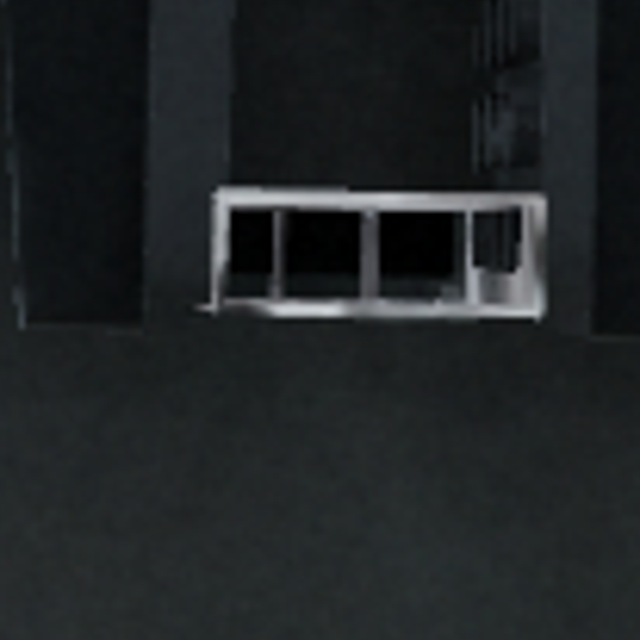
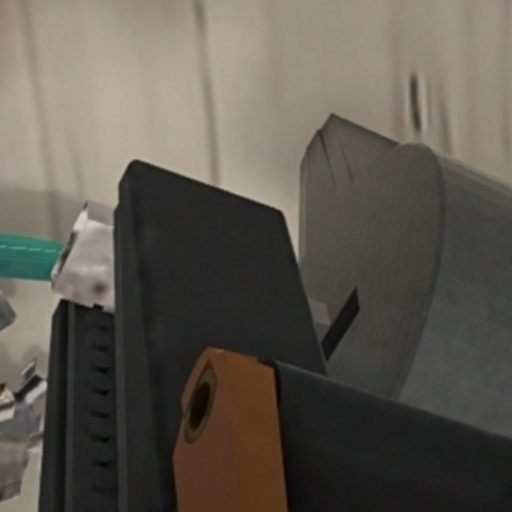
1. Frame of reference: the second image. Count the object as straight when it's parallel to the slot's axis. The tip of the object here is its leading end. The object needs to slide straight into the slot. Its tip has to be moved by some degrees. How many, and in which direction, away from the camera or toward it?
3 degrees, toward the camera.
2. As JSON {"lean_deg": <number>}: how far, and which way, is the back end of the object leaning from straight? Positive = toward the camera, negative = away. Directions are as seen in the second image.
{"lean_deg": 3}
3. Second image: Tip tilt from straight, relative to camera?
3° away from the camera.
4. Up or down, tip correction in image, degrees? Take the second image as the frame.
Down 5°
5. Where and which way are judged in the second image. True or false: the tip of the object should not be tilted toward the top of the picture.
True
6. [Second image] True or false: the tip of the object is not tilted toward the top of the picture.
False
